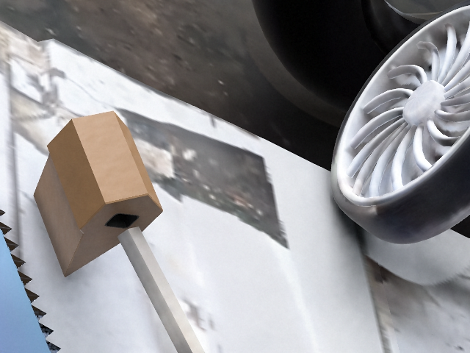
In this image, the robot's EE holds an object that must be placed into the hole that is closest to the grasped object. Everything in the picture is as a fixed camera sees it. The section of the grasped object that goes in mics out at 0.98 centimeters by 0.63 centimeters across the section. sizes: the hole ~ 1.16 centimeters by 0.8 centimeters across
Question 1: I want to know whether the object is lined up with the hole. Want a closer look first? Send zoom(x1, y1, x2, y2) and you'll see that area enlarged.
zoom(80, 200, 200, 320)
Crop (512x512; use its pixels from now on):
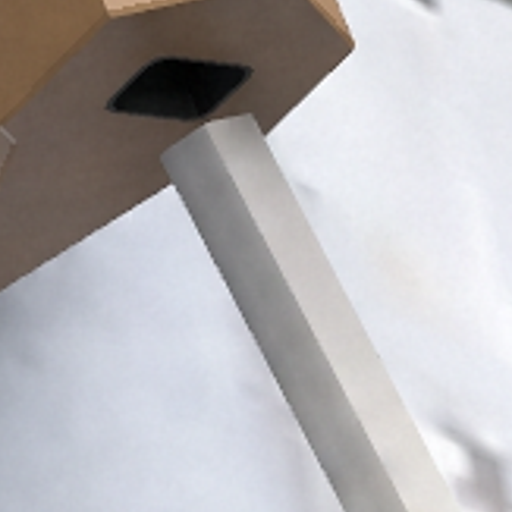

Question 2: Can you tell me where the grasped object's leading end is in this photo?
[203, 130]

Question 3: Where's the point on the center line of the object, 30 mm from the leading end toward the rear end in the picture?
[355, 419]

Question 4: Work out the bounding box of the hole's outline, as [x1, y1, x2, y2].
[105, 56, 253, 120]

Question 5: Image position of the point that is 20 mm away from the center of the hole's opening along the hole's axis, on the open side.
[253, 272]

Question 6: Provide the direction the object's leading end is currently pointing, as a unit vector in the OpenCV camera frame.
[-0.47, -0.84, 0.26]

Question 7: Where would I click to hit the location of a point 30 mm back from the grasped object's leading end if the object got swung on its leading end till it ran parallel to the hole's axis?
[316, 409]

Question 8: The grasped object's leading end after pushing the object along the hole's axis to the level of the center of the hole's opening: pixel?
[188, 94]

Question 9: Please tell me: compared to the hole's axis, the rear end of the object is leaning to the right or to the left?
right

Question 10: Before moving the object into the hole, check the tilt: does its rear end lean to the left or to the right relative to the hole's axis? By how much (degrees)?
right, 5 degrees

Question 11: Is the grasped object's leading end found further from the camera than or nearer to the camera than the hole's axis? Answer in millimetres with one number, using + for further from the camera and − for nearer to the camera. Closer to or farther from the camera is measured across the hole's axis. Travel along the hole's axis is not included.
1.6

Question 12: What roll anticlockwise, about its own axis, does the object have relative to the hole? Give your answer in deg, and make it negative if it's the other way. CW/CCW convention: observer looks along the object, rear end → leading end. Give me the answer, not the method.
-11

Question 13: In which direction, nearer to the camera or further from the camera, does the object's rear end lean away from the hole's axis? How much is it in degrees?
further, 13 degrees

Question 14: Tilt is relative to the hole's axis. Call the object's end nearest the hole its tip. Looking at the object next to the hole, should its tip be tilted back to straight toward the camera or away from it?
Its tip should be tilted back away from the camera.
